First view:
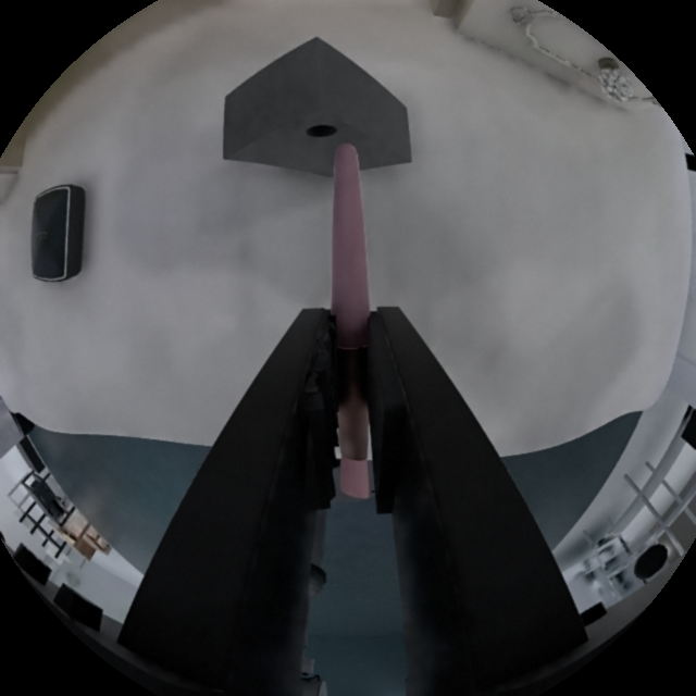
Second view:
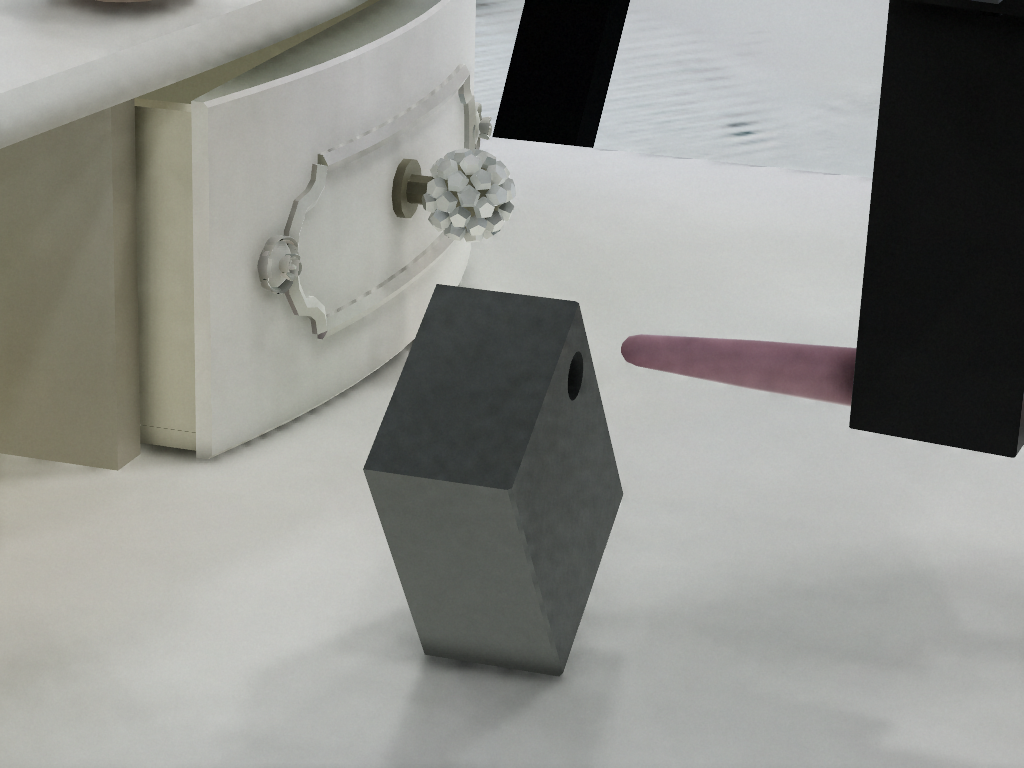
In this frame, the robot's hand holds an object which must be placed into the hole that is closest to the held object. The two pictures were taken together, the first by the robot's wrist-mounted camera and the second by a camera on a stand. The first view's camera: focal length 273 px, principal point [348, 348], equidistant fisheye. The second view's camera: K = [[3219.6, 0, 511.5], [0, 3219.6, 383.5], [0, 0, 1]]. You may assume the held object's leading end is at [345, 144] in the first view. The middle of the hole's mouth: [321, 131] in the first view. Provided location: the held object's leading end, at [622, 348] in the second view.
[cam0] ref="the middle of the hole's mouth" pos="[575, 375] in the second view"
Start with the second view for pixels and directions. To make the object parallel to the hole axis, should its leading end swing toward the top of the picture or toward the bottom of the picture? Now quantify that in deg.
0.1 degrees up

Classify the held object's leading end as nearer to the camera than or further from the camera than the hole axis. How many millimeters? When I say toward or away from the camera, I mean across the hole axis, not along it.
4.8 mm further

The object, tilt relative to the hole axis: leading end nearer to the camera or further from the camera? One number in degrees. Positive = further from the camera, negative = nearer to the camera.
1.4
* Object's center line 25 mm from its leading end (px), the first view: [348, 234]
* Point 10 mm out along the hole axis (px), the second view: [629, 383]
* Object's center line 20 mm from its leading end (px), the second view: [731, 361]
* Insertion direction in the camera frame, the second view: [-0.94, -0.13, 0.31]
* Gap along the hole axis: 6.6 mm
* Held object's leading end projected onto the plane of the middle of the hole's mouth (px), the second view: [587, 343]
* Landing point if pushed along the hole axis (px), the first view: [344, 123]

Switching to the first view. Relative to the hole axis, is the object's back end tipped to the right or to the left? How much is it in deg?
1.3 degrees left
